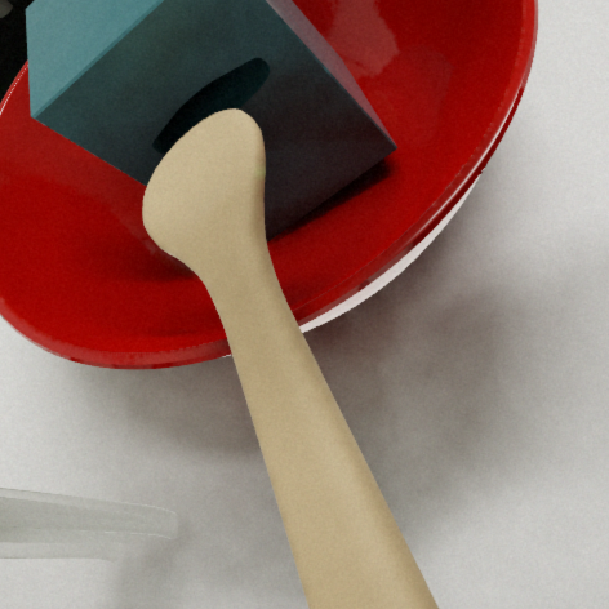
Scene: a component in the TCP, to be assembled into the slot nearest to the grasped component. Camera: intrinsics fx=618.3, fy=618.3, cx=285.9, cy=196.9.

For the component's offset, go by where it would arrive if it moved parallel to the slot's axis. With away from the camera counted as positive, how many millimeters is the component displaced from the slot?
-6.1 mm

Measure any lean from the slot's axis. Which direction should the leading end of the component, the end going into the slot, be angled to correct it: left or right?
right

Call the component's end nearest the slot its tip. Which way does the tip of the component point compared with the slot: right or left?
Left

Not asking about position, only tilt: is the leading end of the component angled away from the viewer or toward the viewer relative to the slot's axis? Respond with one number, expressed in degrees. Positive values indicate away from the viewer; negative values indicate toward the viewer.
12

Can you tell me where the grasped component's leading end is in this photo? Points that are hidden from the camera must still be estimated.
(186, 140)

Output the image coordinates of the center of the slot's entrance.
(209, 108)

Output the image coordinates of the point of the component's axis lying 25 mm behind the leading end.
(211, 204)

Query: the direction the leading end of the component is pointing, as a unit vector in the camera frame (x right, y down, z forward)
[-0.31, -0.53, 0.79]

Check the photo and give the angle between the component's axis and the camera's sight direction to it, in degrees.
29

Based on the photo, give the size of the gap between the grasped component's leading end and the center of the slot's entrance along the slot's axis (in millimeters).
15.1

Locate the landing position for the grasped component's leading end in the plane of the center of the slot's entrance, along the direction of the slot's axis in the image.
(173, 97)

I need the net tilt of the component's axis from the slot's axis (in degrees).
13
